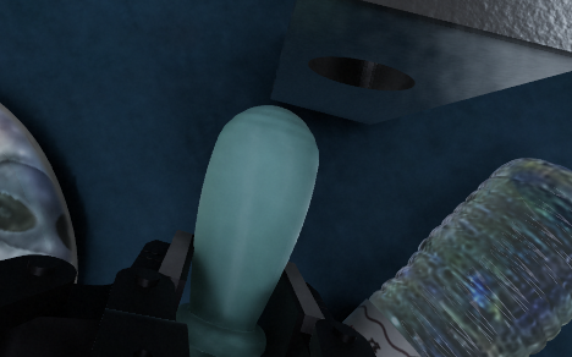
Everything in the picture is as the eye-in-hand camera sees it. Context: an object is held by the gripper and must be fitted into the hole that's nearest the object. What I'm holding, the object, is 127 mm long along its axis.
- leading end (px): (279,108)
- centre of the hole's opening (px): (359,75)
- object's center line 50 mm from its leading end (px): (236,270)
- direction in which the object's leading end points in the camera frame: [0.26, -0.93, 0.24]
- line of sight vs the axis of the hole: 75°
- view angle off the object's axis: 74°
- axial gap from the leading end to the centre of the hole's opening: 17 mm
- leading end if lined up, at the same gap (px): (347,125)
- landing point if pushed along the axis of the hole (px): (292,58)

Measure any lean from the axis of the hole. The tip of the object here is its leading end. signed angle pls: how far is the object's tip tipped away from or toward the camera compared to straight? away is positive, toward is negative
+9°

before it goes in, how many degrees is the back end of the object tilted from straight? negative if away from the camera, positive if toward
+9°
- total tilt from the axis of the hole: 9°
